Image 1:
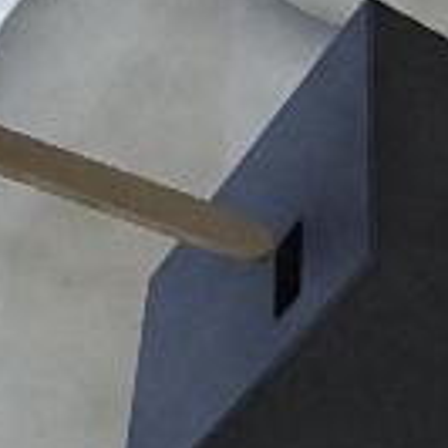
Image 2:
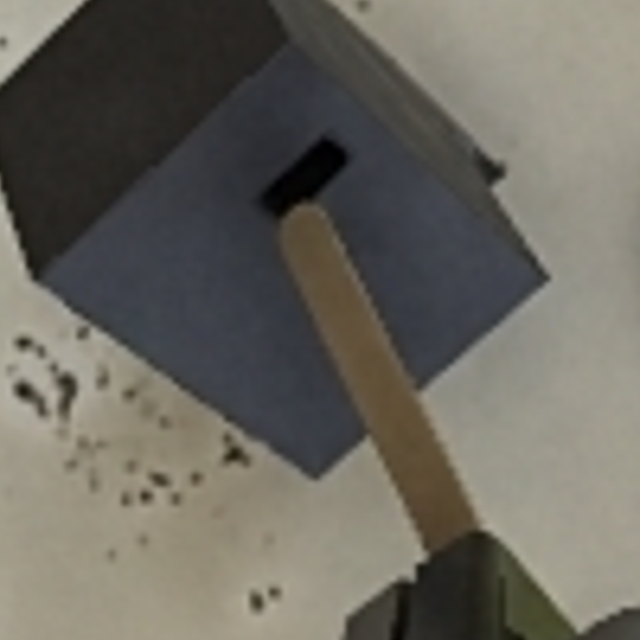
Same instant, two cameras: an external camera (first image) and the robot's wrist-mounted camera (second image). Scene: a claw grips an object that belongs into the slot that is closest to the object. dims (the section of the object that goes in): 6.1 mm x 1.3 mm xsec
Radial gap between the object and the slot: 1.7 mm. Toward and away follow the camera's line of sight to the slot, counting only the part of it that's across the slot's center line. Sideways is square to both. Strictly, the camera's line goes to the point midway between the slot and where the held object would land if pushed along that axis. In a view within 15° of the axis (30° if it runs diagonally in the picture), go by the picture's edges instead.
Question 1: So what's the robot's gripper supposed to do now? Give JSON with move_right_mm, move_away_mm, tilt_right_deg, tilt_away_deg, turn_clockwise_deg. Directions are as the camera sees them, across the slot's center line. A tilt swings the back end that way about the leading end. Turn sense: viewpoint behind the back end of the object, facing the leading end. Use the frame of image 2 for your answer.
{"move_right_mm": 2.5, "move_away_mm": -2.0, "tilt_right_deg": 1, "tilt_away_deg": -10, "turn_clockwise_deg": 8}
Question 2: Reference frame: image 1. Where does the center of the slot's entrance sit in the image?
[287, 270]
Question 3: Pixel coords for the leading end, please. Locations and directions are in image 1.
[269, 247]
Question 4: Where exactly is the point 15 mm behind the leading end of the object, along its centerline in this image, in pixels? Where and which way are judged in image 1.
[103, 186]
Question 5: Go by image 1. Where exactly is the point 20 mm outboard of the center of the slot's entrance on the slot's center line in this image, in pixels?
[71, 171]
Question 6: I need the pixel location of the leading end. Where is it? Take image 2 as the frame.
[293, 213]
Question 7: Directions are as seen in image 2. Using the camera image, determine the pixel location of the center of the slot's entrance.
[305, 179]
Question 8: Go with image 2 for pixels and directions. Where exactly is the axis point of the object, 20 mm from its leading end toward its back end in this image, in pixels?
[364, 359]
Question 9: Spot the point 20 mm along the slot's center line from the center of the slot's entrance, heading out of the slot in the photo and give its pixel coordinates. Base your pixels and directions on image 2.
[368, 298]
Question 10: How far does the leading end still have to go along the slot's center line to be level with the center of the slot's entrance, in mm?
1 mm
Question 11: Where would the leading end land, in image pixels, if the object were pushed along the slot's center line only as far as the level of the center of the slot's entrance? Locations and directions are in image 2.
[290, 206]
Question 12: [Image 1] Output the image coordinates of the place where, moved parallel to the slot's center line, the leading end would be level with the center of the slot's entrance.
[281, 253]
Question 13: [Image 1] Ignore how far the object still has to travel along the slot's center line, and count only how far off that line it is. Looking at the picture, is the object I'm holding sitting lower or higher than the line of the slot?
higher
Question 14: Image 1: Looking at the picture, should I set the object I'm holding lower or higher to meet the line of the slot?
lower
